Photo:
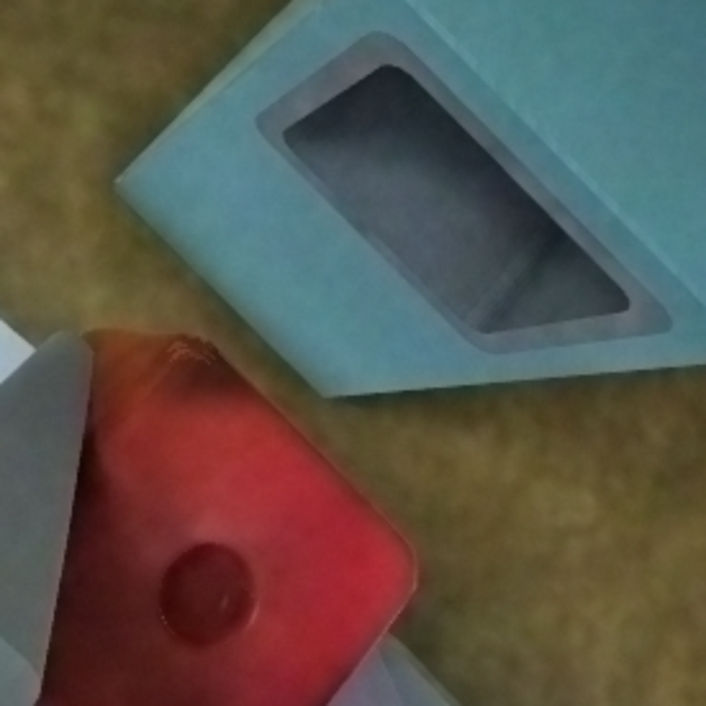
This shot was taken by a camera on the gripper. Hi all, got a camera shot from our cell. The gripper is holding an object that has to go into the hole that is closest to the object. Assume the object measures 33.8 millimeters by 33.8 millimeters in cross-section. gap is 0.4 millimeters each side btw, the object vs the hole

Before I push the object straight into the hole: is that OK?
No. Roll the object 9° counterclockwise, as seen from its back end. Then slide it straight in.

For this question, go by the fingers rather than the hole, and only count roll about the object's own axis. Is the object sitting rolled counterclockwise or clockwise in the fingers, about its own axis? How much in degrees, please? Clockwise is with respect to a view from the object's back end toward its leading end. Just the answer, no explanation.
5° clockwise
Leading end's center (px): (251, 431)
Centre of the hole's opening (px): (439, 213)
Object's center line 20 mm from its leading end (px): (123, 584)
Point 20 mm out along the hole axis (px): (324, 346)
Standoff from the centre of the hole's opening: 32.0 mm
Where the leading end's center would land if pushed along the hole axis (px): (440, 213)
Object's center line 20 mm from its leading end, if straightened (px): (120, 582)
